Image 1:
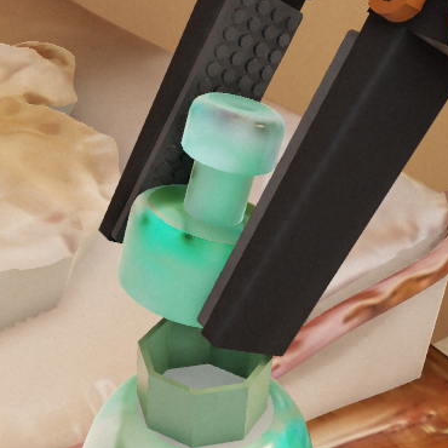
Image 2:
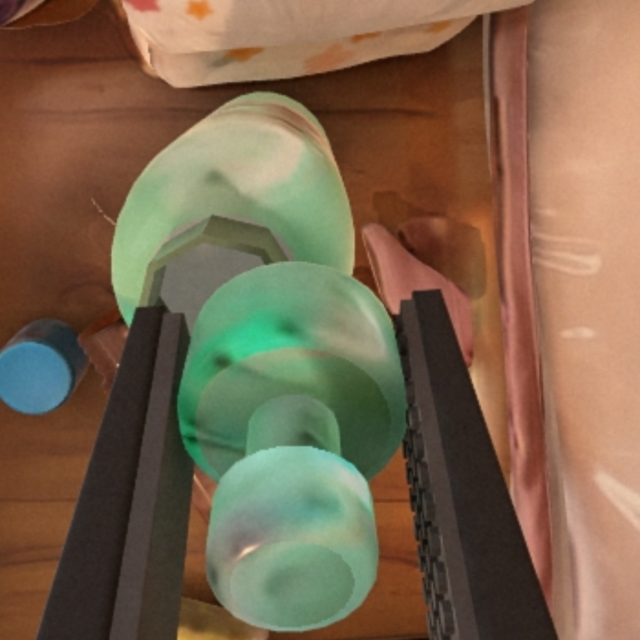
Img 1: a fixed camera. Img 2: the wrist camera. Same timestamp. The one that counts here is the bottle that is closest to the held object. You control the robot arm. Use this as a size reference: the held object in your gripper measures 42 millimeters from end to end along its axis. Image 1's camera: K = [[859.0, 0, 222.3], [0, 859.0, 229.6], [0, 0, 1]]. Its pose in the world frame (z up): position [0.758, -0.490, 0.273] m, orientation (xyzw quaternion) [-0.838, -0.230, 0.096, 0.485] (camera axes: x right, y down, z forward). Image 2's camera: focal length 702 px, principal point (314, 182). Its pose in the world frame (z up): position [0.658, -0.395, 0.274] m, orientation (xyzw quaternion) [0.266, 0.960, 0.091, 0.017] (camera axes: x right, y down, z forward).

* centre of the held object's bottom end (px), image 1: (192, 288)
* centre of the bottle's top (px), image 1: (204, 349)
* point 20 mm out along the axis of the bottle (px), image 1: (209, 269)
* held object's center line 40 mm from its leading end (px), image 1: (238, 115)
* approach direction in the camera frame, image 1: [-0.06, 0.86, 0.51]
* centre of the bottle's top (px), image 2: (215, 312)
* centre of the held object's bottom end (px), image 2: (293, 349)
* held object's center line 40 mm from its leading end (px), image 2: (292, 568)
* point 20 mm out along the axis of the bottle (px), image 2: (198, 363)
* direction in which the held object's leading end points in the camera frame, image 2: [-0.02, -0.40, 0.92]
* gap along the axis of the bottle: 6 mm
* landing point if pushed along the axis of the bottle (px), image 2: (294, 335)
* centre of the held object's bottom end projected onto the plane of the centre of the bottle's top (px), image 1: (191, 309)
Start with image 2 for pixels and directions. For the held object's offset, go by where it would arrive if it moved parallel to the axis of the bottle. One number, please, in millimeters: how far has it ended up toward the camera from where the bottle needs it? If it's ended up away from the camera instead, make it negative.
-2 mm
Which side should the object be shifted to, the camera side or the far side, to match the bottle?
The camera side, 2 mm.
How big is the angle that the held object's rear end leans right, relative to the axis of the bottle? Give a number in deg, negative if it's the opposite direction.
2.7
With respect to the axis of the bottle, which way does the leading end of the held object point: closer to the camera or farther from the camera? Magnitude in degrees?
closer, 12.5 deg
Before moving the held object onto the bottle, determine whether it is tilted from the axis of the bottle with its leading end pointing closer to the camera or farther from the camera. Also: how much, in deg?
closer, 12.5 deg
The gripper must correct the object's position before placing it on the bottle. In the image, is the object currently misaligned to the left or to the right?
To the right
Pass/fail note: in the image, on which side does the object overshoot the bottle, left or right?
Right
